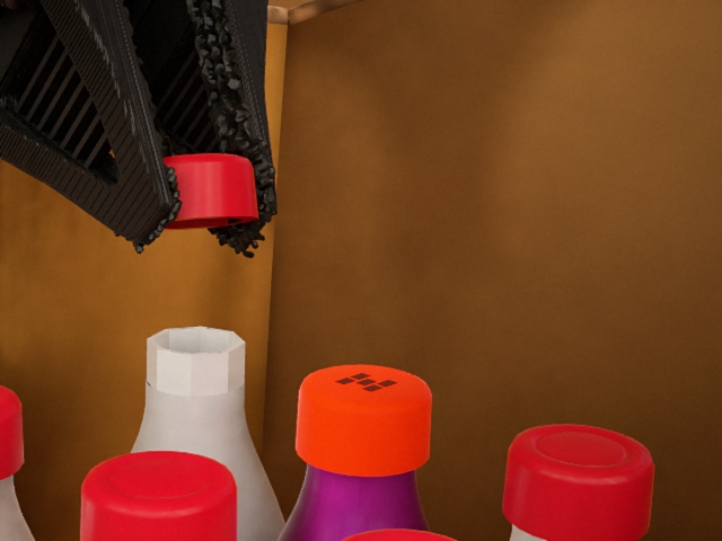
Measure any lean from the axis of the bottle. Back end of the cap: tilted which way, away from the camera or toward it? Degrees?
Away from the camera, 17.7°
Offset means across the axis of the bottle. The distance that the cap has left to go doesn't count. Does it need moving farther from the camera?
Yes.
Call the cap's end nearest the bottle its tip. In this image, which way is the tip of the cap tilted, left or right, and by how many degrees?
Right, 5.5 degrees
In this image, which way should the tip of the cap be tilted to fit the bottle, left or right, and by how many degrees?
Left, 5.5 degrees
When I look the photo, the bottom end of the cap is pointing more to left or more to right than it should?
right
